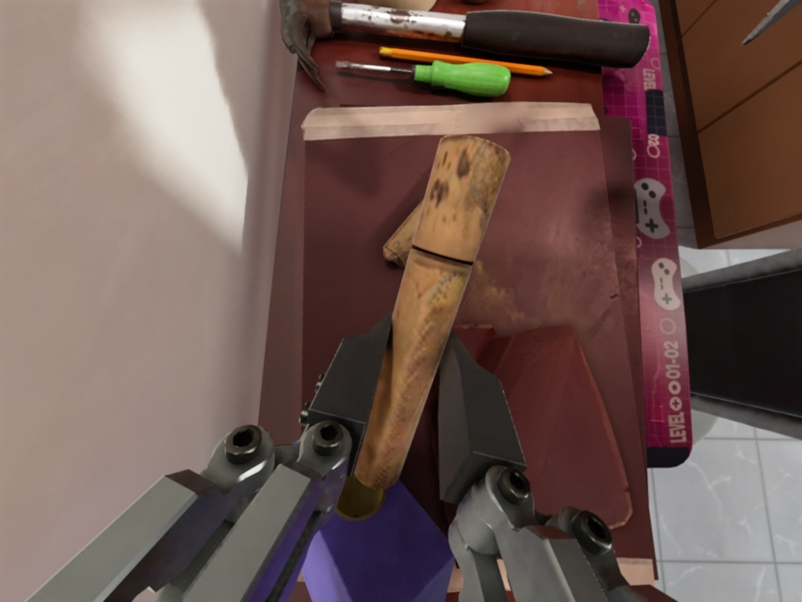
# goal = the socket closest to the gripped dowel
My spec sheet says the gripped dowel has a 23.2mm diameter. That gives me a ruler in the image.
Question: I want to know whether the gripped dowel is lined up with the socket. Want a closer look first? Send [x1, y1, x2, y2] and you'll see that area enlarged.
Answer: [210, 250, 520, 560]
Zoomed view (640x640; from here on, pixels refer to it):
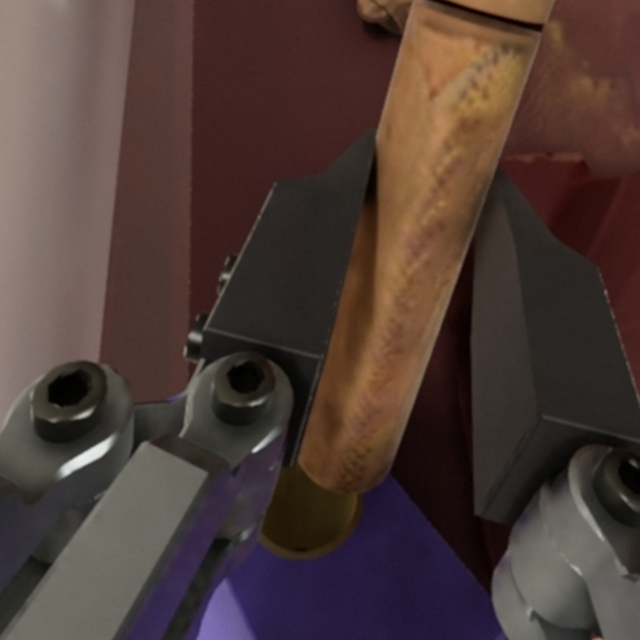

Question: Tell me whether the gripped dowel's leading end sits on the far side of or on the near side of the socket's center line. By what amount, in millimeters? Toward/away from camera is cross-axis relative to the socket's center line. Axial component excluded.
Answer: Near side, 1.4 mm

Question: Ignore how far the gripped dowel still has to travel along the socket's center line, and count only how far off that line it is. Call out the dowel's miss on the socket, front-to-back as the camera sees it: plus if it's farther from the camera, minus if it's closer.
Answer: -1.4 mm

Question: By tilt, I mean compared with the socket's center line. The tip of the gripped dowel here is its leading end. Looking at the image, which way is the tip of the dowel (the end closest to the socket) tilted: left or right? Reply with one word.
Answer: left

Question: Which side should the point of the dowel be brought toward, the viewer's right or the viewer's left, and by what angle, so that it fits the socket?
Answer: The viewer's right, 8°

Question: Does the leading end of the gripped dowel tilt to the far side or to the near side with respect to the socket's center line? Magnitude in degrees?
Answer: Far side, 1°

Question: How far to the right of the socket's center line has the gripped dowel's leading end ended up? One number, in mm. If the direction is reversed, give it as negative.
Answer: 8.0

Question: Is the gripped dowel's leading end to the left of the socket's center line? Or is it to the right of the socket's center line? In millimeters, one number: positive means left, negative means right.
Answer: -8.0

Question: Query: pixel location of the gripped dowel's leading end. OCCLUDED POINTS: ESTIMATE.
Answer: (344, 446)

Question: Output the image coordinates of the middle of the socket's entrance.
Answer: (305, 496)

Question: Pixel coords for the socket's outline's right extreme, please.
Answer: (356, 499)

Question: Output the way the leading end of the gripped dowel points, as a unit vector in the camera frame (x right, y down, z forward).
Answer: [-0.26, 0.92, 0.30]

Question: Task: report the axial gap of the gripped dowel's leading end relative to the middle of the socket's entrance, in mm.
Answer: 18.0 mm

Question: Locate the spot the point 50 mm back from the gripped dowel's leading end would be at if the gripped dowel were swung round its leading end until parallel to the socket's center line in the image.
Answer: (364, 258)

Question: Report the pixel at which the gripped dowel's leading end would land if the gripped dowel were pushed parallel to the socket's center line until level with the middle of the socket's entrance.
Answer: (337, 504)
